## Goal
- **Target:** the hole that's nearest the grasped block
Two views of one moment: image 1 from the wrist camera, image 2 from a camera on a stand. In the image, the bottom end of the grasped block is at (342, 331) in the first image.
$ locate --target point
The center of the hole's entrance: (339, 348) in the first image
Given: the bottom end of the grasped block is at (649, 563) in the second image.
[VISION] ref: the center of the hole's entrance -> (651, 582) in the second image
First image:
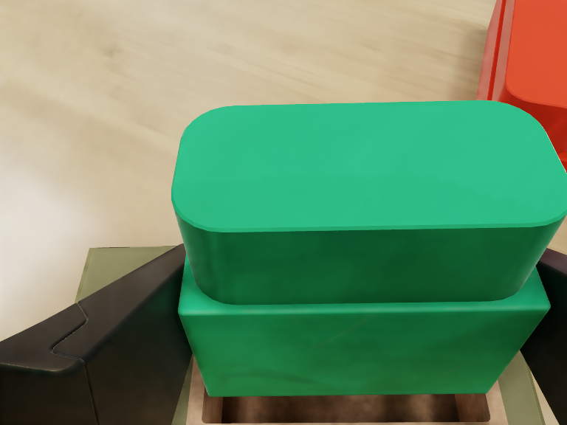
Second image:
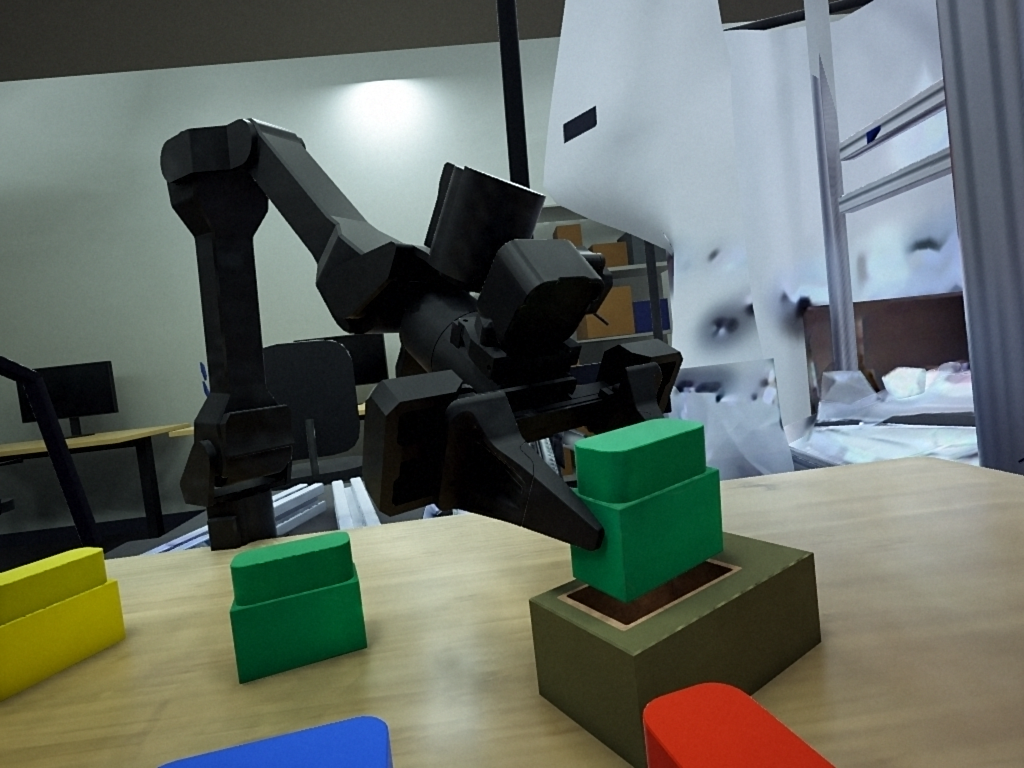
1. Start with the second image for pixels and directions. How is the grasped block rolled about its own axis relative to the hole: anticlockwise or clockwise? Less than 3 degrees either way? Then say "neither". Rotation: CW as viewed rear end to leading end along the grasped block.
neither
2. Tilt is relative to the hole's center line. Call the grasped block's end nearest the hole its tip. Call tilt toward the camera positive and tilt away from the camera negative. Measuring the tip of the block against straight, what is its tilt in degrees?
-3.9°
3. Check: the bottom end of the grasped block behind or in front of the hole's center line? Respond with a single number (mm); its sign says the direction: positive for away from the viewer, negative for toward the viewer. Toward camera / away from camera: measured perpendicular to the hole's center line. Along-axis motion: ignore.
-0.8
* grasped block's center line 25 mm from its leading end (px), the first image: (350, 274)
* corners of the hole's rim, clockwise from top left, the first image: (214, 287), (461, 283), (491, 421), (201, 423)
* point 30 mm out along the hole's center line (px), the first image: (344, 294)
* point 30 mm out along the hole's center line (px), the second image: (644, 515)
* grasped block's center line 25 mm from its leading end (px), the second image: (645, 508)
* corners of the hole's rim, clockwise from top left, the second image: (565, 596), (669, 550), (734, 569), (626, 625)
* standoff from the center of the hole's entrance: 9.0 mm
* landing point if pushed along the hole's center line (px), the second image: (651, 583)
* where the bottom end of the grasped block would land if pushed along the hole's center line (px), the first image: (341, 345)
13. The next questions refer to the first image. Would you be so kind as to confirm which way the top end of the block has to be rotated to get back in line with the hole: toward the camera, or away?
Toward
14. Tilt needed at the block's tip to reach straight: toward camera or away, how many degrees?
Away, 4.1°
